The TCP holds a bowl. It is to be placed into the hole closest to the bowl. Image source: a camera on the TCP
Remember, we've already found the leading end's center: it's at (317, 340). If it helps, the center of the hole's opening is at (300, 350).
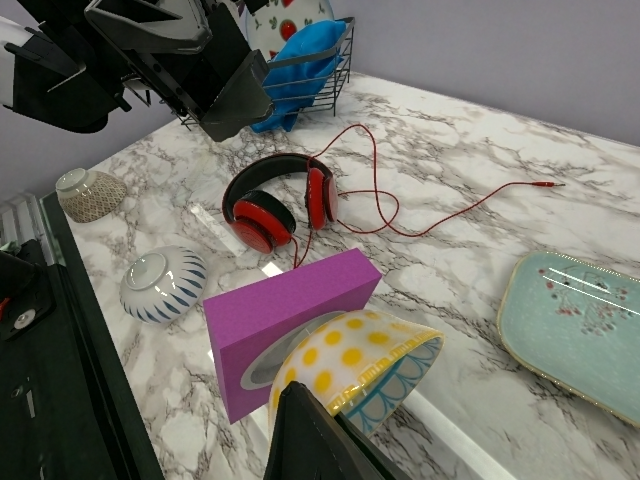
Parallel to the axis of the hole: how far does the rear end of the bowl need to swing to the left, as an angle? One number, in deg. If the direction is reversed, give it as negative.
3.4
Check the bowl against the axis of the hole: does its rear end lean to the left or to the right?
Right
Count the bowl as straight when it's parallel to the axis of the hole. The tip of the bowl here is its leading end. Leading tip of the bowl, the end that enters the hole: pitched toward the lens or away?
Away
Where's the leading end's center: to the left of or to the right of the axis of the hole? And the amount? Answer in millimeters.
Right, 14 mm
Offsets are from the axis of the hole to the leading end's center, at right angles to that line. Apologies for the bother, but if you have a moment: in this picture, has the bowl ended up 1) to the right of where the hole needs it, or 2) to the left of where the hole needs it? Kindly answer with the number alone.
1
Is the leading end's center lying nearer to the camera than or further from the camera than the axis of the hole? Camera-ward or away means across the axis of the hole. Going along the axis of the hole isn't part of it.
Nearer
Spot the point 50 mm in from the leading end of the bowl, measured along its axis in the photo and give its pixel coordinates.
(365, 409)
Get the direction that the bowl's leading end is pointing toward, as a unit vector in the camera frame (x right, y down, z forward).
[-0.56, -0.52, 0.64]
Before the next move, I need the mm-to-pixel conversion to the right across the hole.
1.4
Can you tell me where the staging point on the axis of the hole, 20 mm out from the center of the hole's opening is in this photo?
(314, 376)
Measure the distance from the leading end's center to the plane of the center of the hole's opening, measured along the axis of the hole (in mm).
5 mm
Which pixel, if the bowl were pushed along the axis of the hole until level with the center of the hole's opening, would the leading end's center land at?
(313, 334)
